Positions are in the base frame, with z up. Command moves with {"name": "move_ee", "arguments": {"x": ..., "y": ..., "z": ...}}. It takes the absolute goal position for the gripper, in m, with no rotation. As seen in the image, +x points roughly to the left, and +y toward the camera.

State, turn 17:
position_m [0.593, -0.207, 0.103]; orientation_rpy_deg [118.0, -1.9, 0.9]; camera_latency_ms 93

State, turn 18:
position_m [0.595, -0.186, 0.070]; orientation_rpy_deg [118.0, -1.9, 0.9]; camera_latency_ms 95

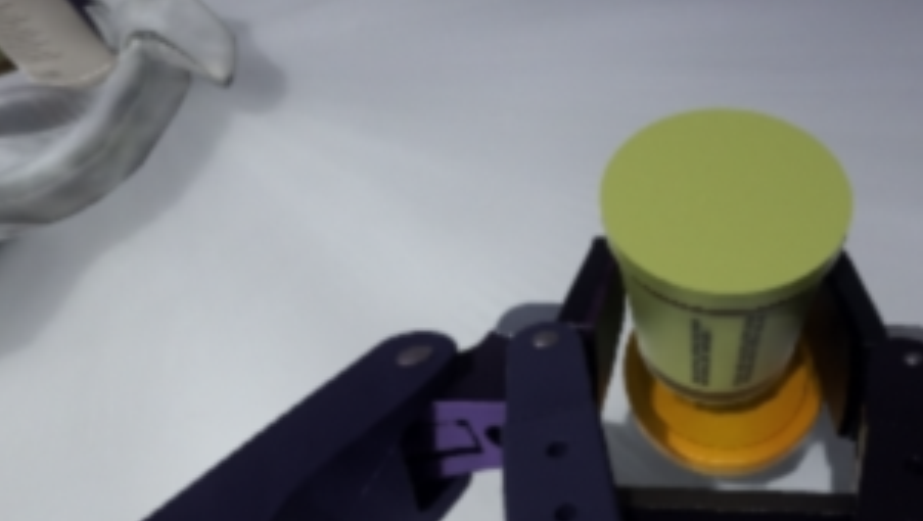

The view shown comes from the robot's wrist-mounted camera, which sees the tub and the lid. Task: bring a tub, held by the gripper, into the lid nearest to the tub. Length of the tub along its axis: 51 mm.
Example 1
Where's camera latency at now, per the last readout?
95 ms
